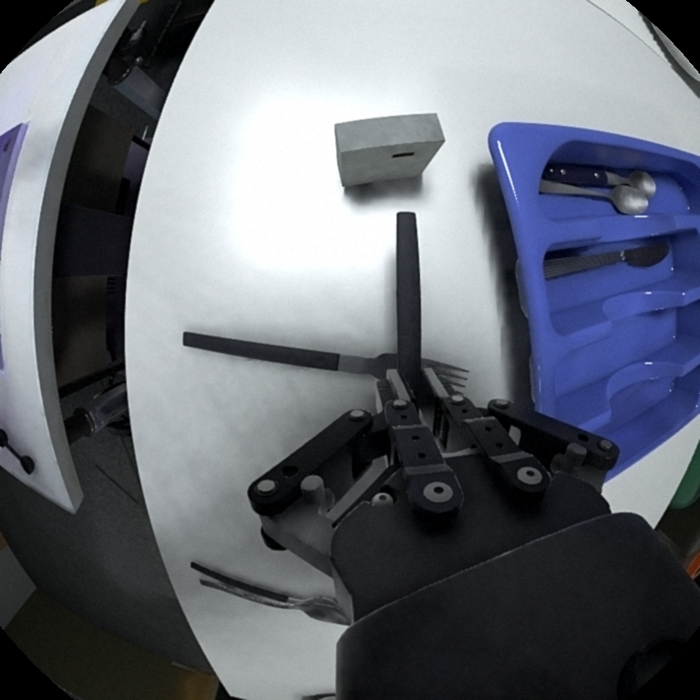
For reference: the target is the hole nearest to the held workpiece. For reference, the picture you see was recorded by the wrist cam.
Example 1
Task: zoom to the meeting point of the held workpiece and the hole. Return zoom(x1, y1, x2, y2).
zoom(310, 130, 480, 300)
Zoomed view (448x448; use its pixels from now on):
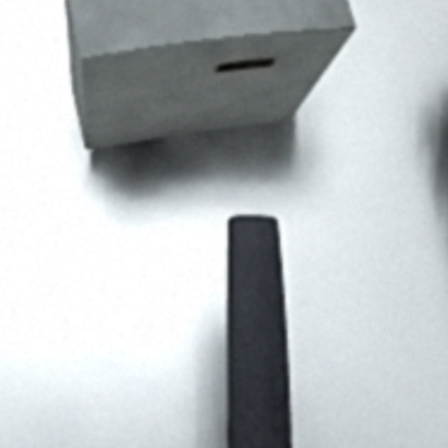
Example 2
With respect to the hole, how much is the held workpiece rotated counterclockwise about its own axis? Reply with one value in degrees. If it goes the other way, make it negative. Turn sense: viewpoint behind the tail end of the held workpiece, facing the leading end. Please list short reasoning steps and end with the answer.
Across its leading end, its midline runs from [227, 215] to [276, 216]
Matched to the hole, that would run from [227, 215] to [277, 215]
So it's rolled about 1° clockwise
Answer: -1
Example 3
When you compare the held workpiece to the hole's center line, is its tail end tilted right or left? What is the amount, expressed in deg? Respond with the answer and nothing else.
left, 10°
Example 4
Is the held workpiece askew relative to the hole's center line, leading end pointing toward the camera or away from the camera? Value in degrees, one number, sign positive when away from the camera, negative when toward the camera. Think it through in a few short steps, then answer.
If it were straight, the held workpiece would be seen about 79° from end-on
It's seen about 80° from end-on
Its tail end leans 80 - 79 = 1° away from the camera, so its leading end points toward the camera
Answer: -1
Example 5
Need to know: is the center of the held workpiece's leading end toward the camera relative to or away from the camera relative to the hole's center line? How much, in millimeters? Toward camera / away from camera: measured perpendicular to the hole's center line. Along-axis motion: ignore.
toward, 5.2 mm
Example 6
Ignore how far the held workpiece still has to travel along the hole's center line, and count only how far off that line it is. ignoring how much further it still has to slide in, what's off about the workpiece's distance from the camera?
it's too close
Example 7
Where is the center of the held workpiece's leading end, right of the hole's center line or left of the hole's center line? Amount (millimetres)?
left, 5.8 mm
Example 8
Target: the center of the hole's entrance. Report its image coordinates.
[245, 64]
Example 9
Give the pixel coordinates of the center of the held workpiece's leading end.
[252, 215]
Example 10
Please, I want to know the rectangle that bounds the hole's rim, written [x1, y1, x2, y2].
[216, 58, 274, 72]
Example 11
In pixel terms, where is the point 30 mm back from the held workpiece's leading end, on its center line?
[258, 370]
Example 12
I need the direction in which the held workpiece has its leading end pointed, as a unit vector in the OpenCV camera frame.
[-0.04, -0.96, -0.27]
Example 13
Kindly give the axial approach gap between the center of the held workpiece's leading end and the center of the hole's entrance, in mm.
32.8 mm
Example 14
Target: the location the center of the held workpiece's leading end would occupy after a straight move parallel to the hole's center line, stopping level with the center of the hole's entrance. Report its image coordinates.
[214, 61]
